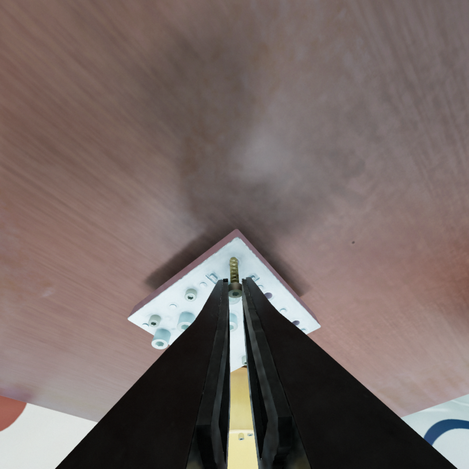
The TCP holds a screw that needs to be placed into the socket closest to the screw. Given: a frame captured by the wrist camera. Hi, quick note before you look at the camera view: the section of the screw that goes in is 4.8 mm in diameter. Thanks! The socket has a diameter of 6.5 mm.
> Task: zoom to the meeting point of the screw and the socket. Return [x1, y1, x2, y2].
[170, 210, 270, 310]
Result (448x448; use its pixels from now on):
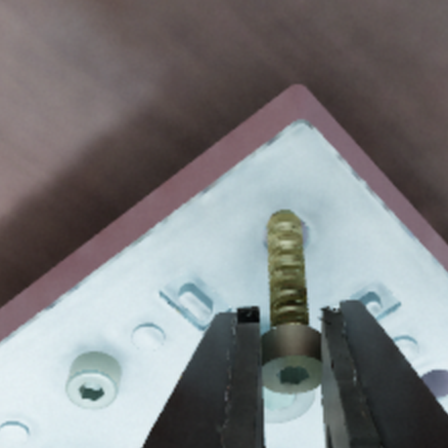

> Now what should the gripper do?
Tilt the screw's back end 13° nearer to the camera, pivoting on its leading end. Shift the screw 6.0 mm further from the camera. Then slide it straight in.

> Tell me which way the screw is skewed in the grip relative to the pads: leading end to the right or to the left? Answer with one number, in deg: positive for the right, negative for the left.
-1
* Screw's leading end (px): [283, 217]
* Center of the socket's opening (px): [286, 236]
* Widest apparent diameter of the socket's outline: 45 px
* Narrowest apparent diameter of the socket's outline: 36 px
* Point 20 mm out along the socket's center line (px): [292, 331]
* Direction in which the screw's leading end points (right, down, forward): [-0.05, -0.64, 0.77]
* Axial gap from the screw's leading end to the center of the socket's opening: 4.0 mm
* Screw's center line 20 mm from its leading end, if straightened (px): [288, 315]
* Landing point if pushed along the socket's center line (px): [282, 201]
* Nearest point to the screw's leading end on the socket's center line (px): [287, 252]
